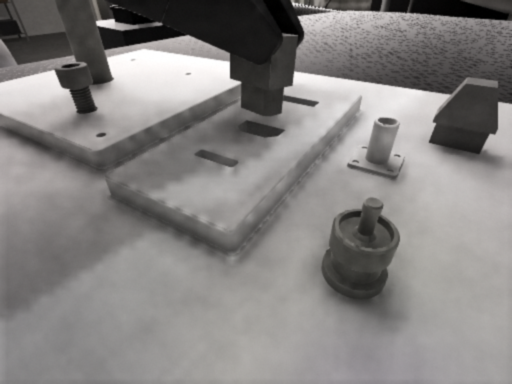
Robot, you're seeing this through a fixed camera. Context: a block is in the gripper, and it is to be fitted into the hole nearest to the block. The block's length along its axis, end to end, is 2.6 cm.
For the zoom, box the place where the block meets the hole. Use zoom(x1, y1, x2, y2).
zoom(190, 60, 320, 190)
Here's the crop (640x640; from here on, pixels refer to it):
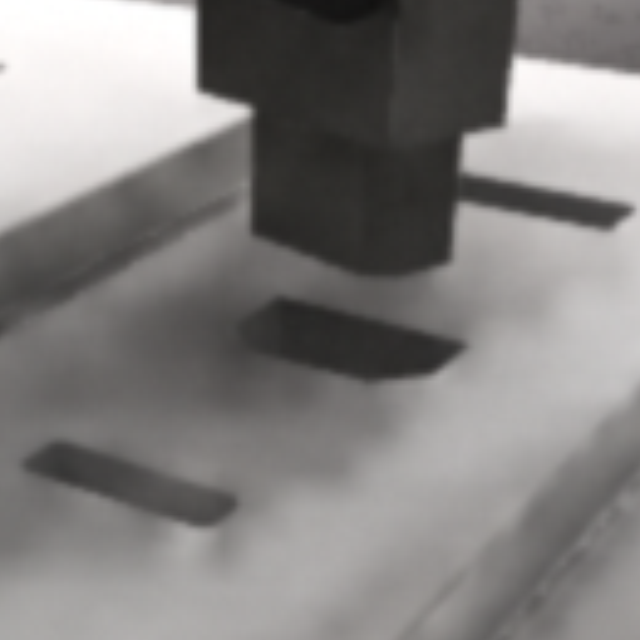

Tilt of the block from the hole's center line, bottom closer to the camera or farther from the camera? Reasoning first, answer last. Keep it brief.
If it were straight, the block would be seen about 69° from end-on
It's seen about 73° from end-on
Its back end leans 73 - 69 = 4° farther from the camera, so its bottom points closer to the camera
So: closer

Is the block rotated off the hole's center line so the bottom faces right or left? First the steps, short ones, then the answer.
Bottom at [340, 244]
10 mm back along its center line: [347, 112]
If it were straight, that would be at [340, 114]
The difference has a component of 6.9 px right
At about 13.39 px/mm, that's 6.9 / 13.39 = 0.5 mm
Its back end leans asin(0.5 / 10) = 3° that way, so its bottom points left
So: left

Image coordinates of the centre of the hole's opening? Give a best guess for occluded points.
[340, 340]

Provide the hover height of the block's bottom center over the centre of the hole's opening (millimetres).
7.9

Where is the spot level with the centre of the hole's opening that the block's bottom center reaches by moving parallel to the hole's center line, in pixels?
[340, 338]

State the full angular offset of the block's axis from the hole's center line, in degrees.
5
